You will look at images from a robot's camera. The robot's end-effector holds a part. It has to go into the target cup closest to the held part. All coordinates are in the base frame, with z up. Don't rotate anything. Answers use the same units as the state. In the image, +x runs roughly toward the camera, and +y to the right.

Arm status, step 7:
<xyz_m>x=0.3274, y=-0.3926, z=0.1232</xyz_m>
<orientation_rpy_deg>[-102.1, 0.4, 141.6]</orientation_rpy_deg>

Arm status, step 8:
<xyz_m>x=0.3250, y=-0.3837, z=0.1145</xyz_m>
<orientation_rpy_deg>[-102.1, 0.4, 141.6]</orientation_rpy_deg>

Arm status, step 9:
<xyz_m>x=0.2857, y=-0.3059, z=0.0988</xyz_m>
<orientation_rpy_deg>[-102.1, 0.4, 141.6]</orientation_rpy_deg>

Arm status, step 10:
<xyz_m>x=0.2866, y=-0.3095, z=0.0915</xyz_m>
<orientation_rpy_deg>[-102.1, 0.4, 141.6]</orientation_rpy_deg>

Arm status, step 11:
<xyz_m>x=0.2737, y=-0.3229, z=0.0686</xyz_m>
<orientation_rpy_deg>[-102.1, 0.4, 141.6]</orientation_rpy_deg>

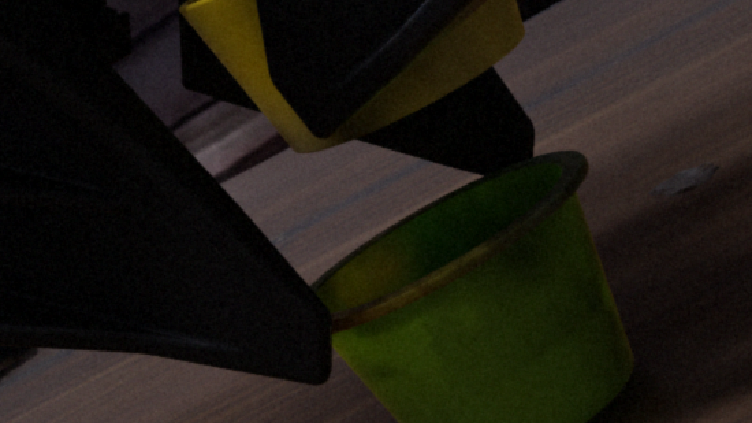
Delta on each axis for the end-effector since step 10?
x=-0.0129, y=-0.0134, z=-0.0229
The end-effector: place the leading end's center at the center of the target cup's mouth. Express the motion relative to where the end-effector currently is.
x=0.0040, y=-0.0079, z=-0.0223
